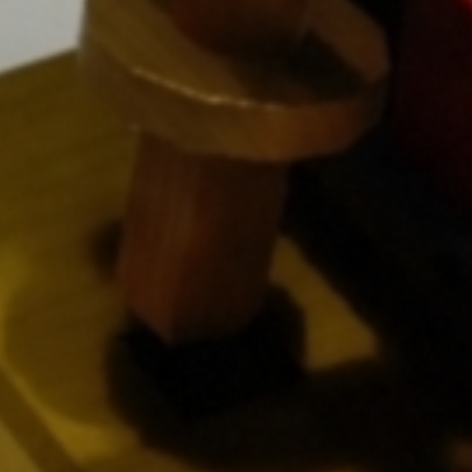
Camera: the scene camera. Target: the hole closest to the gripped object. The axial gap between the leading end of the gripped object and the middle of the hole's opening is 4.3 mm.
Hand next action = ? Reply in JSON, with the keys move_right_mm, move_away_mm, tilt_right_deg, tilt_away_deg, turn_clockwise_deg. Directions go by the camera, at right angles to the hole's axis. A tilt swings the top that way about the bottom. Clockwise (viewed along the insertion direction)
{"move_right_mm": 2.6, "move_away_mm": 0.4, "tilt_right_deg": -6, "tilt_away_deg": -11, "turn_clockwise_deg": 1}
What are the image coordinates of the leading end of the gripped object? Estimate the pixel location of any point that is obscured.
(183, 319)
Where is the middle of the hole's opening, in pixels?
(212, 357)
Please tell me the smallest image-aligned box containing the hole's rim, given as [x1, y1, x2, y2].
[123, 298, 301, 417]
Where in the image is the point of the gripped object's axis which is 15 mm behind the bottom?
(213, 160)
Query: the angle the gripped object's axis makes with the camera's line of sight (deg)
59°
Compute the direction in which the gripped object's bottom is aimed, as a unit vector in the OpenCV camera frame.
[-0.18, 0.83, 0.52]
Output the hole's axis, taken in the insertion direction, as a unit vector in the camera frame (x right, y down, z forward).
[-0.07, 0.73, 0.68]
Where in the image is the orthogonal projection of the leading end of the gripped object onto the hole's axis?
(215, 318)
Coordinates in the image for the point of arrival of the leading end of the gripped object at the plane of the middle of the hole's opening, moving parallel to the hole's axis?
(180, 358)
